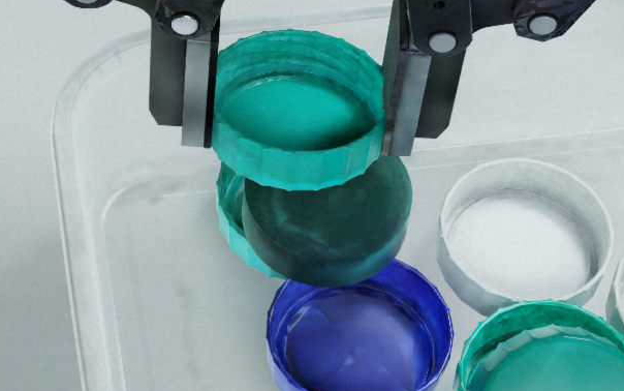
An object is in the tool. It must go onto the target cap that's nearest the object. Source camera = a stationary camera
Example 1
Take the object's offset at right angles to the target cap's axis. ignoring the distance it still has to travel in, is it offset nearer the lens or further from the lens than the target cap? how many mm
further from the lens, 4.9 mm
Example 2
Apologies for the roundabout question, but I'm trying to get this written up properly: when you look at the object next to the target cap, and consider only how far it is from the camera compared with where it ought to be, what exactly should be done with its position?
Move it closer to the camera
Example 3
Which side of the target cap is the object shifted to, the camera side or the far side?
The far side, 4.9 mm.
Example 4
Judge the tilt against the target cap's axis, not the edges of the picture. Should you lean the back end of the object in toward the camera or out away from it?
toward
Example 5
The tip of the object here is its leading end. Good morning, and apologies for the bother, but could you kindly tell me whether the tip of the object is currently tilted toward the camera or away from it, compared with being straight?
Toward
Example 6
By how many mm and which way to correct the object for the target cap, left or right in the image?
9.2 mm right
